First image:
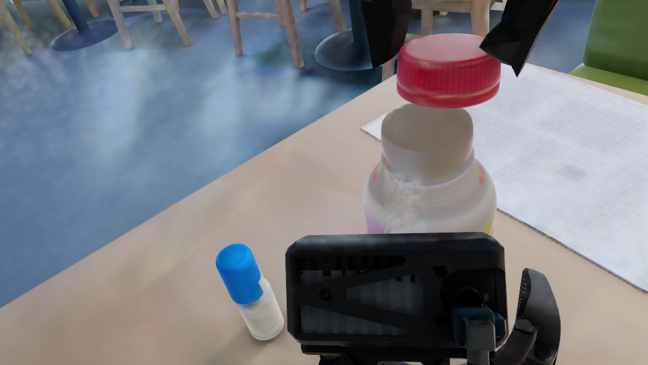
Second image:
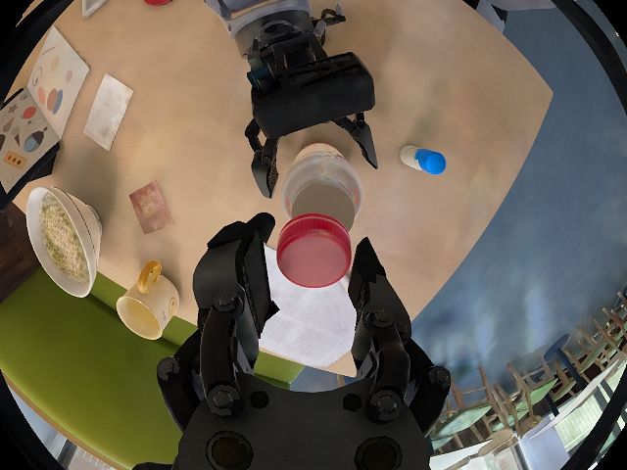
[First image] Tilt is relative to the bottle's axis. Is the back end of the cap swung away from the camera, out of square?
Yes
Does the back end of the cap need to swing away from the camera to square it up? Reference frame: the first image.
No
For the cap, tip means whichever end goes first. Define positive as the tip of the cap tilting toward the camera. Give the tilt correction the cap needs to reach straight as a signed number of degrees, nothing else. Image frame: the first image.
-9
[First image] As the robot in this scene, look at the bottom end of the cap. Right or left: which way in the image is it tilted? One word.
left
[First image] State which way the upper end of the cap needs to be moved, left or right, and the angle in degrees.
Left, 2 degrees
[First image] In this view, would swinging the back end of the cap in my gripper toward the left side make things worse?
No
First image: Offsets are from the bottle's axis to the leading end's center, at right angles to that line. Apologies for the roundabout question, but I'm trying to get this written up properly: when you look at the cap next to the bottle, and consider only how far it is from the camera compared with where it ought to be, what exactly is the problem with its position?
It's too far from the camera
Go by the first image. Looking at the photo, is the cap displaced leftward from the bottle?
No
